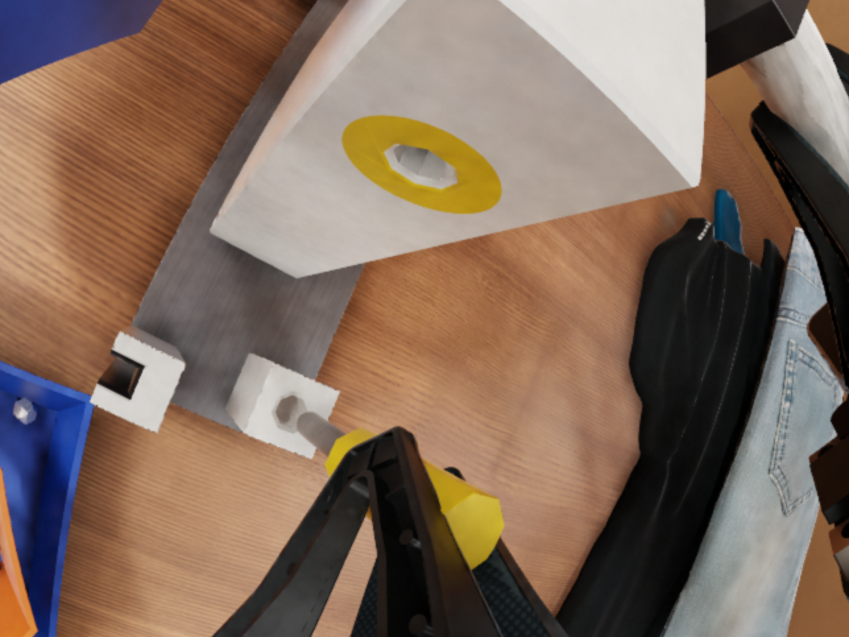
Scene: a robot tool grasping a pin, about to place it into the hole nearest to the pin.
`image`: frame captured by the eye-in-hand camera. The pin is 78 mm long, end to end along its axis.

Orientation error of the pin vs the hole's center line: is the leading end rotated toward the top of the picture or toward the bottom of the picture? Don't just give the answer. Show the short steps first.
Leading end at (303, 420)
50 mm back along its center line: (386, 482)
If it were straight, that would be at (373, 465)
The difference has a component of 18.9 px toward the bottom of the picture
At about 4.35 px/mm, that's 18.9 / 4.35 = 4.3 mm
Its tail end leans asin(4.3 / 50) = 5° that way, so its leading end points toward the top of the picture
Answer: up

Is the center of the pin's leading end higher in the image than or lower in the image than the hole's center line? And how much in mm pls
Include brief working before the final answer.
Leading end at (303, 420), hole at (293, 412)
Gap along the axis ≈ 6.1 mm
Pushed straight in, it lands at (297, 416)
Its miss has a component of 4.0 px toward the bottom of the picture
Scale that way ≈ 3.11 px/mm
Offset = 4.0 / 3.11 = 1.3 mm
Answer: lower, 1.3 mm

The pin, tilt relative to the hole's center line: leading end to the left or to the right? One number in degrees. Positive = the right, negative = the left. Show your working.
Leading end at (303, 420)
50 mm back along its center line: (386, 482)
If it were straight, that would be at (373, 465)
The difference has a component of 13.7 px to the right
At about 4.3 px/mm, that's 13.7 / 4.3 = 3.2 mm
Its tail end leans asin(3.2 / 50) = 4° that way, so its leading end points to the left
Answer: -4
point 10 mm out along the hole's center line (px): (302, 418)
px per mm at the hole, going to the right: 3.1
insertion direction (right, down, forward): [-0.45, 0.10, 0.89]
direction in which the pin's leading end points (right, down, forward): [-0.50, 0.01, 0.87]
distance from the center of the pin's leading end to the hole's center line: 2.0 mm
